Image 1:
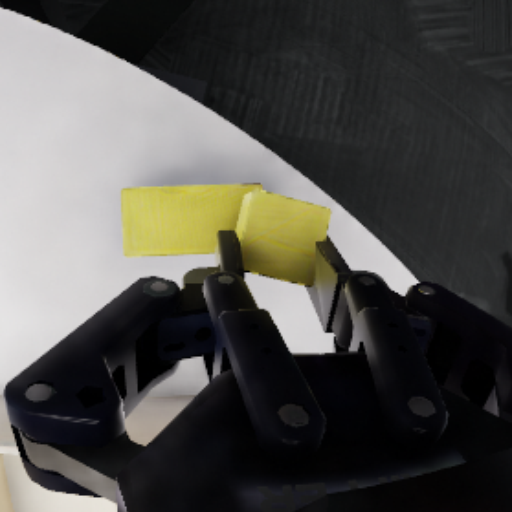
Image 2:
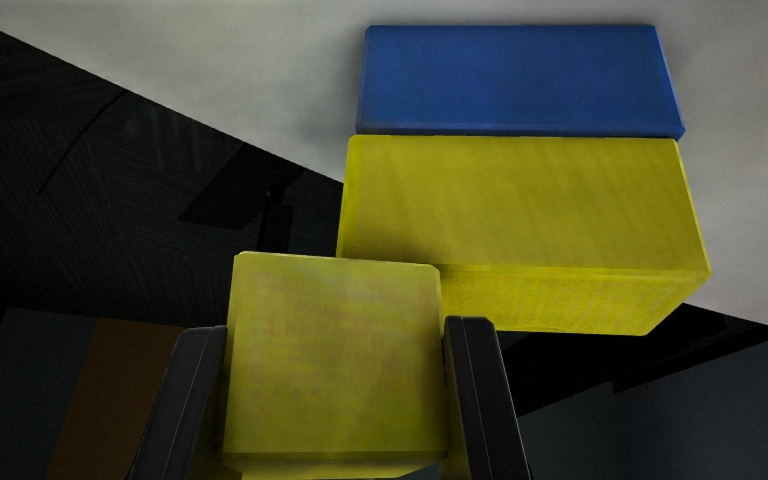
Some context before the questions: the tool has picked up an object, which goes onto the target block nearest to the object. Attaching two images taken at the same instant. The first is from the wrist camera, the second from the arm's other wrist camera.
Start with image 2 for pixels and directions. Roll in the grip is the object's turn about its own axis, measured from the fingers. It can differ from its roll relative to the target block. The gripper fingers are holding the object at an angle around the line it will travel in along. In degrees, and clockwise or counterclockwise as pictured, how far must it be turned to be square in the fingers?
12 degrees, counterclockwise
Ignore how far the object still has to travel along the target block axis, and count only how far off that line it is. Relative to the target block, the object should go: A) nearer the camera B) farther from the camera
B
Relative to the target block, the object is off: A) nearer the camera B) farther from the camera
A
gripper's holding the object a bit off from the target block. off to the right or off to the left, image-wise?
to the left
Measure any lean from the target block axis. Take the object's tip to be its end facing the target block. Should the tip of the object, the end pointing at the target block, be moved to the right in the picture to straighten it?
Yes
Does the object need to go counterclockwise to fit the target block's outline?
Yes
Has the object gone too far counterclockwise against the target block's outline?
No
